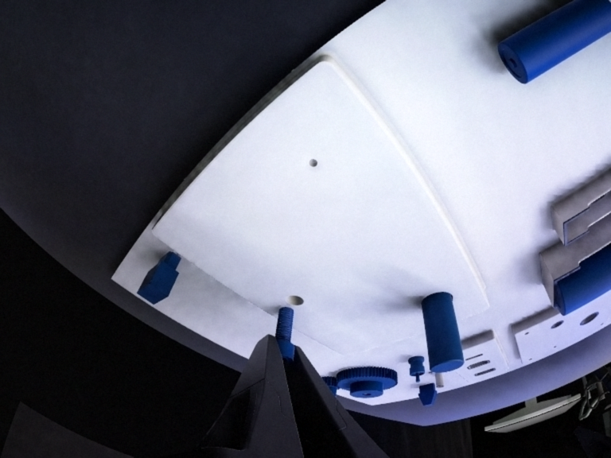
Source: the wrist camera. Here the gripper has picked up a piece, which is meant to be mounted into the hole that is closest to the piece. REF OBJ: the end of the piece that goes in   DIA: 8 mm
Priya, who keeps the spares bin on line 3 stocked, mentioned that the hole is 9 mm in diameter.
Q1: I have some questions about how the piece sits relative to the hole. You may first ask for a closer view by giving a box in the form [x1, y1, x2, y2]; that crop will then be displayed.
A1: [220, 290, 330, 400]
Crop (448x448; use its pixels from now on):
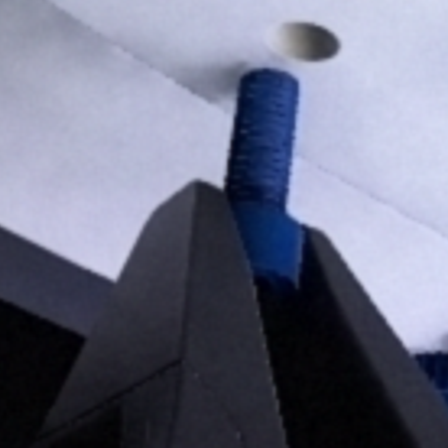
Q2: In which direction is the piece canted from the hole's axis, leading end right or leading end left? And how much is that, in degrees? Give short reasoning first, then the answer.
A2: Leading end at (269, 84)
20 mm back along its center line: (252, 220)
If it were straight, that would be at (245, 221)
The difference has a component of 5.9 px right
At about 8.23 px/mm, that's 5.9 / 8.23 = 0.7 mm
Its back end leans asin(0.7 / 20) = 2° that way, so its leading end points left
So: left, 2°
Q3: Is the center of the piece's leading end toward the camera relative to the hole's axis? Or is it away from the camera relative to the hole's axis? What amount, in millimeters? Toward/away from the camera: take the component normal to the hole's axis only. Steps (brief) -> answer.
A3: Leading end at (269, 84), hole at (303, 42)
Gap along the axis ≈ 0.7 mm
Pushed straight in, it lands at (270, 79)
Its miss has a component of 41.5 px away from the camera
Scale that way ≈ 3.95 px/mm
Offset = 41.5 / 3.95 = 10.5 mm
So: away, 10.5 mm
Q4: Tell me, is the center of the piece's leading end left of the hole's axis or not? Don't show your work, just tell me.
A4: yes
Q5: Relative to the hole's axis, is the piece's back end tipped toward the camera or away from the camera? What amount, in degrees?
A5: toward, 1°
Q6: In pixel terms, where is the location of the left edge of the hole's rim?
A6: (267, 36)
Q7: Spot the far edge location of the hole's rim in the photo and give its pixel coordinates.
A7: (299, 61)
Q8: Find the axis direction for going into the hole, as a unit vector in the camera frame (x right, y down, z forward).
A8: [0.11, -0.68, 0.73]
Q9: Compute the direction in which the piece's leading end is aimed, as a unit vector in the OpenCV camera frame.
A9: [0.07, -0.67, 0.74]
